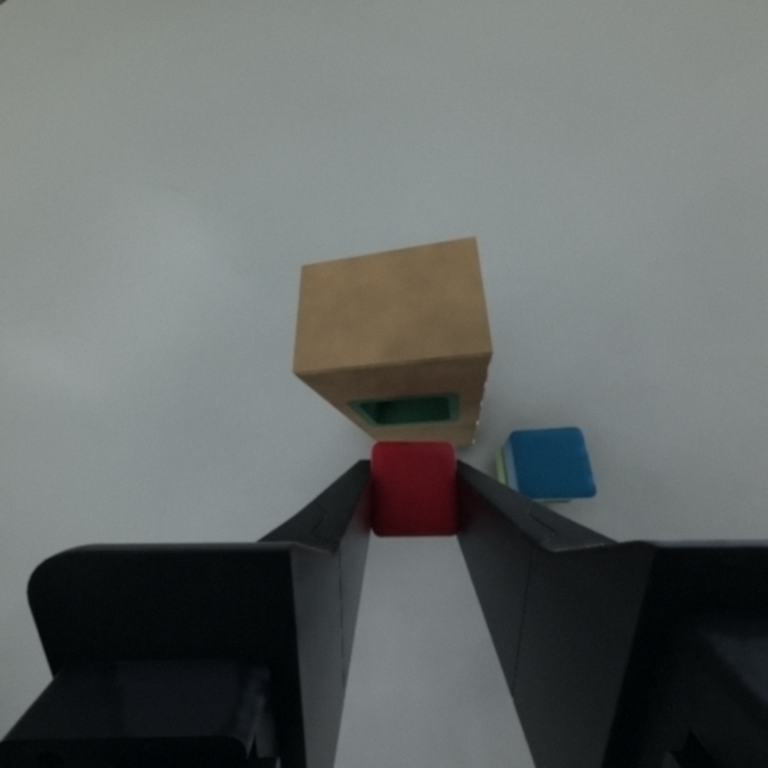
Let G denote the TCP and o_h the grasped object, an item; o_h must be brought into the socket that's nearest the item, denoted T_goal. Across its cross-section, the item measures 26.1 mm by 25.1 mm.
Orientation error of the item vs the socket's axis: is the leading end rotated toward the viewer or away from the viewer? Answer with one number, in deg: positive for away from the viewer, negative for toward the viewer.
-5
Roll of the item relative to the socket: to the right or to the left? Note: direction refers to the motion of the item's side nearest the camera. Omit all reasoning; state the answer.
Right
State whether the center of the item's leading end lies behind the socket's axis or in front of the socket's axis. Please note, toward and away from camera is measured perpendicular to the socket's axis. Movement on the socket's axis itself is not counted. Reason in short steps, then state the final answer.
Leading end at (408, 444), socket at (408, 412)
Gap along the axis ≈ 11.9 mm
Pushed straight in, it lands at (407, 409)
Its miss has a component of 2.5 px toward the viewer
Scale that way ≈ 0.8 px/mm
Offset = 2.5 / 0.8 = 3.1 mm
Answer: In front
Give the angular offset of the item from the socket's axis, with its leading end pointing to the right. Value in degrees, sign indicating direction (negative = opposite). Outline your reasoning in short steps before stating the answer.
Leading end at (408, 444)
20 mm back along its center line: (410, 508)
If it were straight, that would be at (411, 509)
The difference has a component of 1.3 px to the left
At about 3.21 px/mm, that's 1.3 / 3.21 = 0.4 mm
Its back end leans asin(0.4 / 20) = 1° that way, so its leading end points to the right
Answer: +1
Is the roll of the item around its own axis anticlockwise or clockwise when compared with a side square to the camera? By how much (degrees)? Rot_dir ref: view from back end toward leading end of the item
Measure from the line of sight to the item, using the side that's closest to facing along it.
8° clockwise
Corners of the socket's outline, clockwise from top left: (356, 403), (448, 395), (450, 420), (377, 424)
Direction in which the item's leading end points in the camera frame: [0.00, -0.96, 0.27]
